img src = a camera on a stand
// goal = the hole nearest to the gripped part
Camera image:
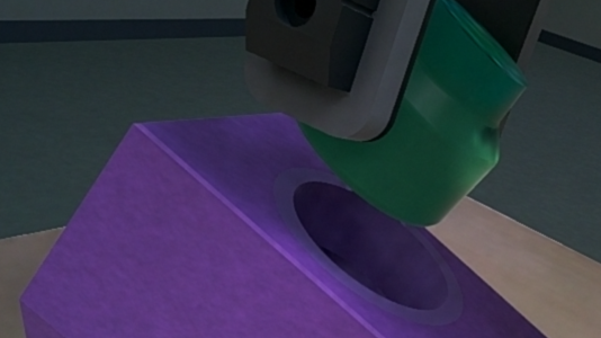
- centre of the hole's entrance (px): (375, 244)
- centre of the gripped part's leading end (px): (369, 159)
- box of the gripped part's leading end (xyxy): [289, 89, 439, 229]
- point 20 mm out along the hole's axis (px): (440, 165)
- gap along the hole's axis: 15.1 mm

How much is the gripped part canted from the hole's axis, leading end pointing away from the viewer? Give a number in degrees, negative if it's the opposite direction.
+1

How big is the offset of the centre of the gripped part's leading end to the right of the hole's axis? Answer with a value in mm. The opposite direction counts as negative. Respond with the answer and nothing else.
-9.9

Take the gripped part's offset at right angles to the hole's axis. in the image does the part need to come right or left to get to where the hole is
right

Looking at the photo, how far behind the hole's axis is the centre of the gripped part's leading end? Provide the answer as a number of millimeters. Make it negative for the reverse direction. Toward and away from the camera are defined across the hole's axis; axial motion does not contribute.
-7.6

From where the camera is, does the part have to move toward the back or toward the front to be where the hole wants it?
back

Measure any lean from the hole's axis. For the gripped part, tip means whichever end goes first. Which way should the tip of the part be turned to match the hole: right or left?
Right
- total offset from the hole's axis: 12.5 mm
